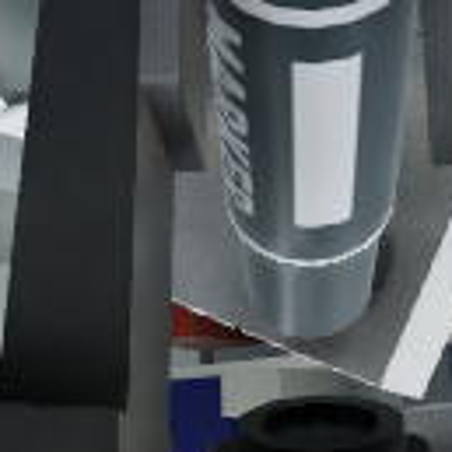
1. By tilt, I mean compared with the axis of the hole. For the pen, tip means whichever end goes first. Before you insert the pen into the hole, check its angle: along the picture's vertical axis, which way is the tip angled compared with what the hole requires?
Down
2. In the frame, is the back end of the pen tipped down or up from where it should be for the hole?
up
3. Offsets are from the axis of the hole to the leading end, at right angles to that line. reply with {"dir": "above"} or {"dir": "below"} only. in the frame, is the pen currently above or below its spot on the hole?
{"dir": "below"}
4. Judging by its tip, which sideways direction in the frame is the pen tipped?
Left
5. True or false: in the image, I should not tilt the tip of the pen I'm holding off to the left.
True
